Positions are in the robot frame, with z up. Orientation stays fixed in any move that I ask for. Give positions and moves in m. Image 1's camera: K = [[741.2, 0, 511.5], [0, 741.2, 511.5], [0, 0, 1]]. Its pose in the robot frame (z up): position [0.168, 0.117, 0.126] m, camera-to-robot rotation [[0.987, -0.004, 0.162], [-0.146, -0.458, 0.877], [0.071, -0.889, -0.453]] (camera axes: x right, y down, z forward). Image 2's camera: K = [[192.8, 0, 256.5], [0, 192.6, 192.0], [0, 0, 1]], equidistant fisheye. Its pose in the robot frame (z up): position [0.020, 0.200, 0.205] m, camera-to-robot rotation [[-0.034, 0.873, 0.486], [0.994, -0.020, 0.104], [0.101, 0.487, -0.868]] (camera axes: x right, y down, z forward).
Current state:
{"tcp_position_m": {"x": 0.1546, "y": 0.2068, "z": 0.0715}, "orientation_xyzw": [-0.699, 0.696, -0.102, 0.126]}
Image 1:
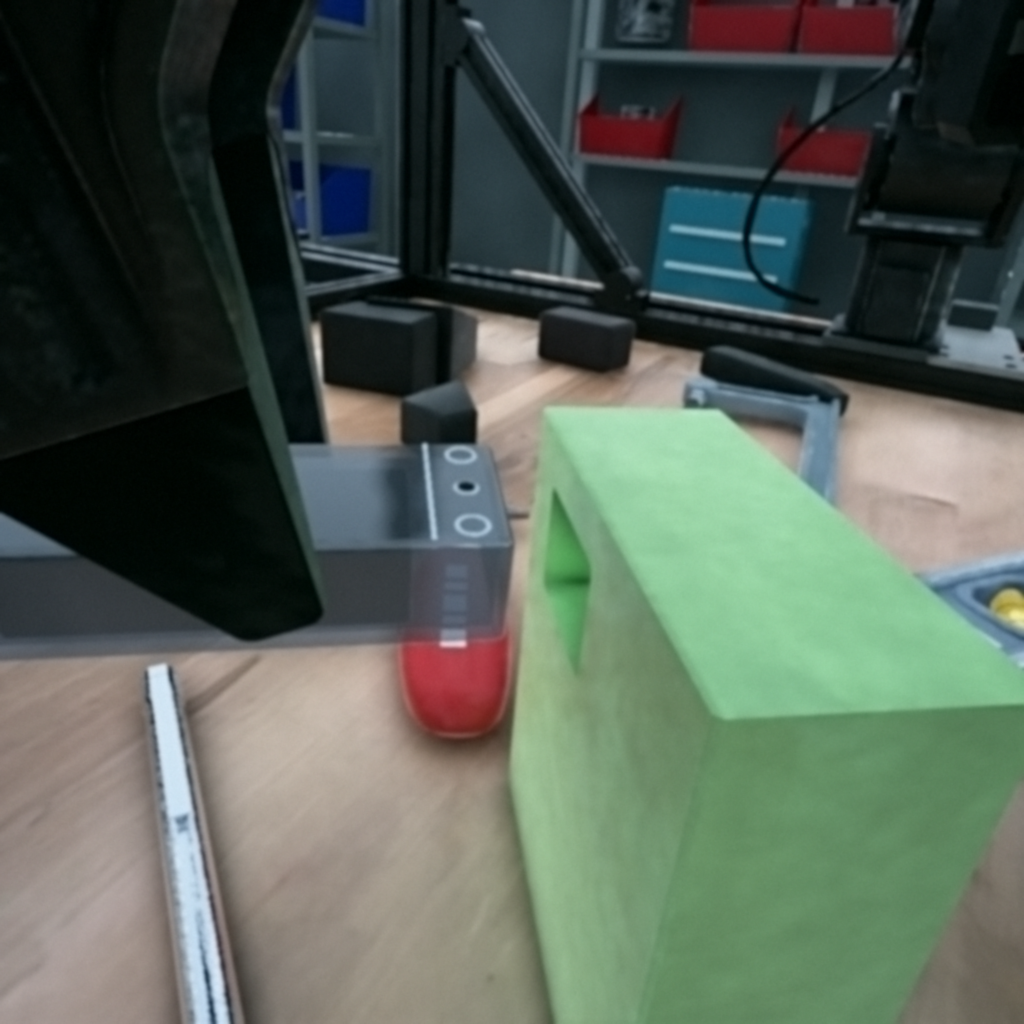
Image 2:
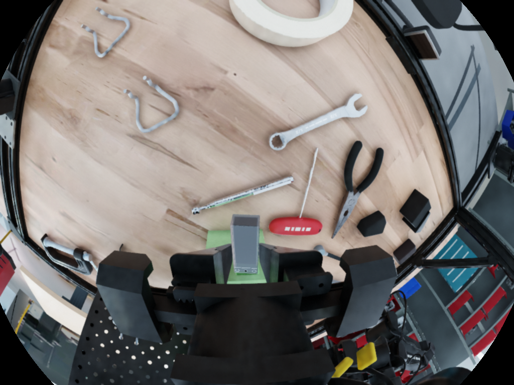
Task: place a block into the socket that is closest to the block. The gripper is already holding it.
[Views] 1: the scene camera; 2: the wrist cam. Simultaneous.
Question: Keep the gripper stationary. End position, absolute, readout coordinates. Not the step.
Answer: {"x": 0.1546, "y": 0.2068, "z": 0.0715}
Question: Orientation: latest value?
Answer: [-0.699, 0.696, -0.102, 0.126]
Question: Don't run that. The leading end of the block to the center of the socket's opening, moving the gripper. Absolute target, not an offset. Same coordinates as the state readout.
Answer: {"x": 0.1651, "y": 0.2080, "z": 0.0641}
